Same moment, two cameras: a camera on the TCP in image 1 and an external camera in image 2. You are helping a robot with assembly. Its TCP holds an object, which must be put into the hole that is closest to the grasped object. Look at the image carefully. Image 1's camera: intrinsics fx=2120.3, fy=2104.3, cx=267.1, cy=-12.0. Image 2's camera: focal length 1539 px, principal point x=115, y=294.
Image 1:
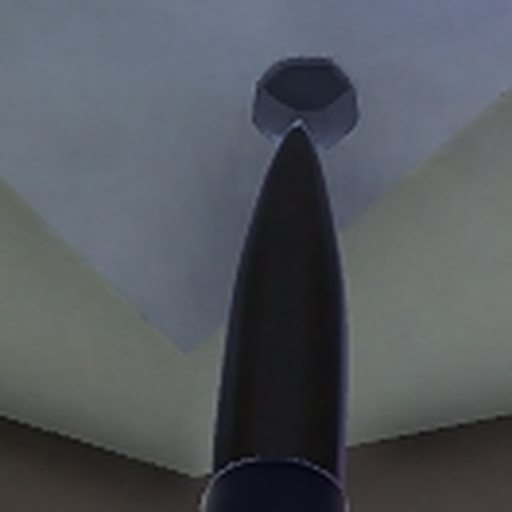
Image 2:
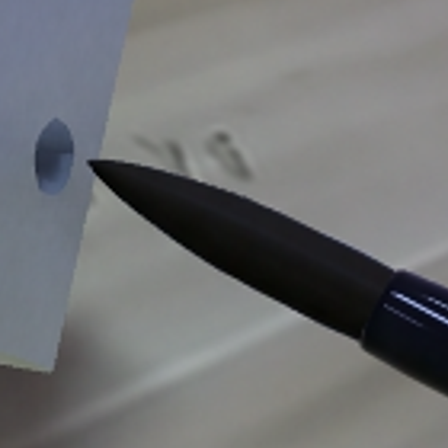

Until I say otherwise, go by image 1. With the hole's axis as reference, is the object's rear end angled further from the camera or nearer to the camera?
further
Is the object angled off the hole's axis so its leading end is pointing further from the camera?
no
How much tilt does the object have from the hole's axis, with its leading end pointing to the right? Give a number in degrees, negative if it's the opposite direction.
1
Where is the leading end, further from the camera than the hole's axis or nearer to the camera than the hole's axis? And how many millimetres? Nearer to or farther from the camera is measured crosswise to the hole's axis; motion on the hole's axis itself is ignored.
nearer, 0.2 mm
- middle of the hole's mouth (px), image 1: x=304, y=105
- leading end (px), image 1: x=298, y=123
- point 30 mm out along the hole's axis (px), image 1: x=300, y=262
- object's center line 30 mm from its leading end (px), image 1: x=279, y=434
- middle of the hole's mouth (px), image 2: x=54, y=157
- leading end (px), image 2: x=88, y=161
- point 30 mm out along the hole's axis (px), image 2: x=306, y=182
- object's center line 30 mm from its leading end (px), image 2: x=334, y=285
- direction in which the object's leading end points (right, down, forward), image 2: [-0.86, -0.45, 0.23]
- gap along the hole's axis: 4.6 mm
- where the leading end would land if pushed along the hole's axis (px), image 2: x=52, y=157
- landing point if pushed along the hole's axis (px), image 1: x=299, y=102
